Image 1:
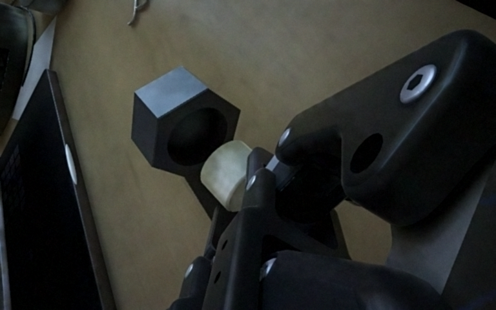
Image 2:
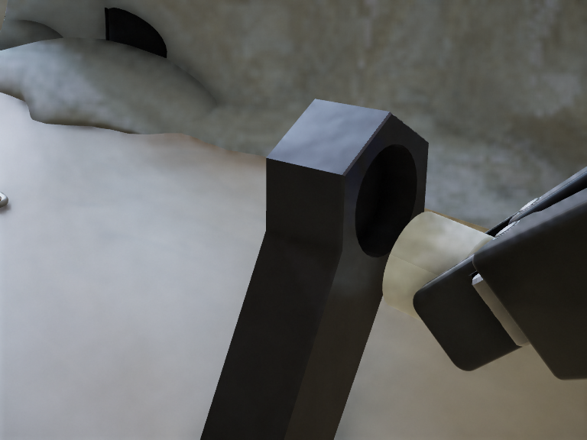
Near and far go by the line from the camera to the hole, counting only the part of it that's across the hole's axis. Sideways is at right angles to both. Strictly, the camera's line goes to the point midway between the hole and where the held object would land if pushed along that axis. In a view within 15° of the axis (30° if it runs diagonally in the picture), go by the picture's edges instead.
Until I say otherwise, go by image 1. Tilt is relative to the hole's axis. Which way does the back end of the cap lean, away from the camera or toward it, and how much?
Away from the camera, 7.9 degrees.
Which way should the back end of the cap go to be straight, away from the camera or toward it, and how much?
Toward the camera, 7.9 degrees.
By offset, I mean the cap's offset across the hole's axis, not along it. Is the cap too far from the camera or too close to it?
Too far from the camera, by 13.0 mm.
